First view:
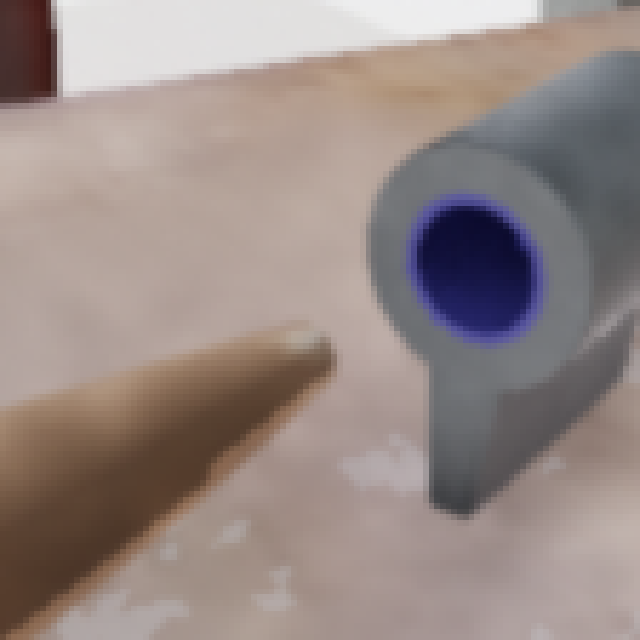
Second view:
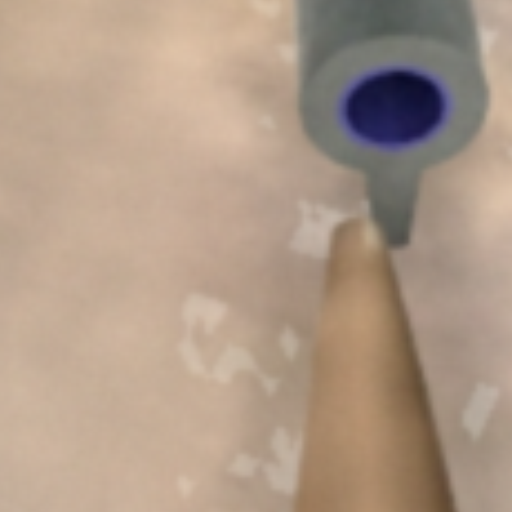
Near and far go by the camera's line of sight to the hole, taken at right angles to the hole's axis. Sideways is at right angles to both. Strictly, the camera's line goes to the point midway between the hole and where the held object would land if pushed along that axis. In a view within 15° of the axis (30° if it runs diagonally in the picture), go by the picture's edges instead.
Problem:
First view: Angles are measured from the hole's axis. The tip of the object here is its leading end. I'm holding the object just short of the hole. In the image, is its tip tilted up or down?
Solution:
Down
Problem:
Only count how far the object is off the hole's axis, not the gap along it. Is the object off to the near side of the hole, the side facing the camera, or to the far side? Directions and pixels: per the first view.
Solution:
far
